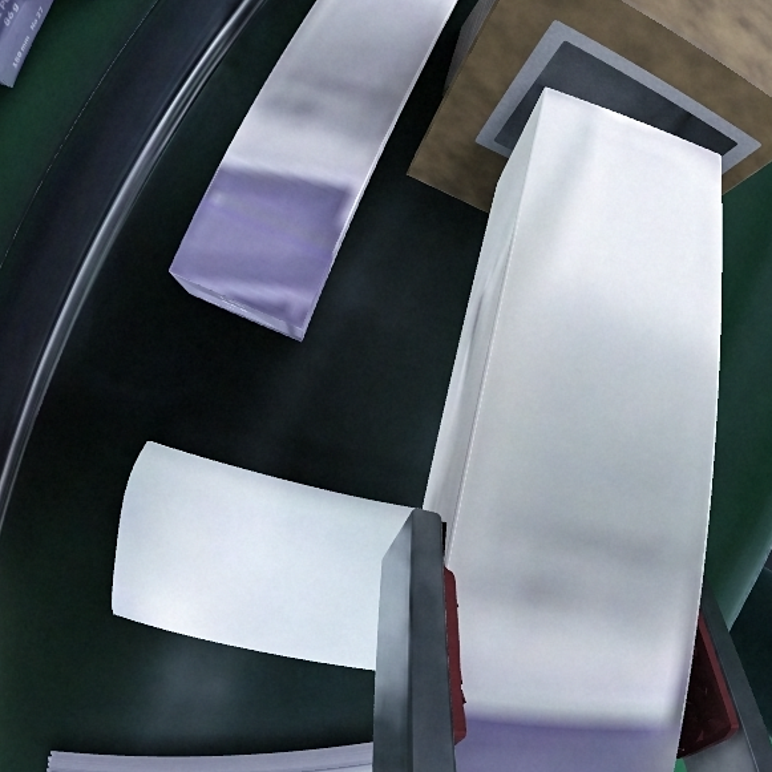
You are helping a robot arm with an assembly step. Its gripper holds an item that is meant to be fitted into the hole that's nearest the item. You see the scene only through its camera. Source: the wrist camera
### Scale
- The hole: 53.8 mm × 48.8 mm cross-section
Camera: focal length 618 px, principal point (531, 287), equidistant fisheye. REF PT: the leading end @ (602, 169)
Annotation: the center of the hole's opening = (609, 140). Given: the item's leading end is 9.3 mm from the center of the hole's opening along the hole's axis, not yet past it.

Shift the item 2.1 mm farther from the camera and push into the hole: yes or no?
No. That move goes the wrong way. Tilt the item's rear end 5.8° left, pivoting on its leading end. Roll it 6.6° clockwise, as seen from its rear end. Shift the item 2.1 mm closer to the camera. Then guide it straight in.
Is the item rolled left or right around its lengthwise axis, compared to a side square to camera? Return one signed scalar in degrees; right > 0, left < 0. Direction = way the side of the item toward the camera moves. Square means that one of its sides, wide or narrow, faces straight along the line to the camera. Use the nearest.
18.9
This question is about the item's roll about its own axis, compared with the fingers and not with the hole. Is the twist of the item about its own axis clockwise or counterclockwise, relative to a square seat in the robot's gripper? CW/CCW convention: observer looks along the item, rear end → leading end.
Counterclockwise
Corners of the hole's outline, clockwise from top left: (564, 39), (738, 143), (641, 217), (493, 140)
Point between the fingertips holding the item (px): (554, 568)
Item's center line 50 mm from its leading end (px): (580, 335)
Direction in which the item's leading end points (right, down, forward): [0.16, -0.87, 0.47]
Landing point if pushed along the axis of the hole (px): (609, 145)
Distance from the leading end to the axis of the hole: 2.1 mm
